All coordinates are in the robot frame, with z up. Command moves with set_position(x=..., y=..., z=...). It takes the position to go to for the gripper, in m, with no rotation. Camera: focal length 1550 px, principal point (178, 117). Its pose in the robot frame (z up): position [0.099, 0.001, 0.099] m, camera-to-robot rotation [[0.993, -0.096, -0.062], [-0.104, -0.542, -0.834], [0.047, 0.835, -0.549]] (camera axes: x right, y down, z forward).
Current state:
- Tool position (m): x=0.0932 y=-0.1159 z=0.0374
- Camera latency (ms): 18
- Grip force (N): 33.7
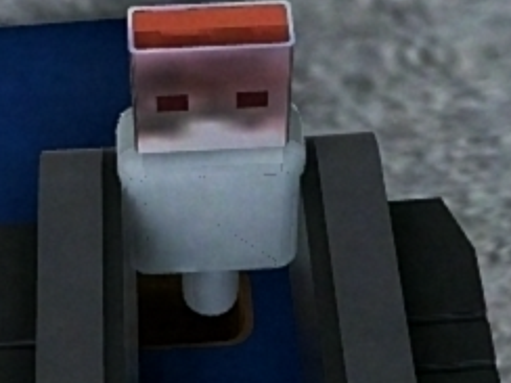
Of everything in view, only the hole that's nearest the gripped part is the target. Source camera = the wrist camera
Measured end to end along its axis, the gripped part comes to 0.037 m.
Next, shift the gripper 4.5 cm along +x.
set_position(x=0.1382, y=-0.1159, z=0.0374)

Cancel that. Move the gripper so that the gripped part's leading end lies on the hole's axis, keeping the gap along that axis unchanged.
set_position(x=0.0884, y=-0.1155, z=0.0371)
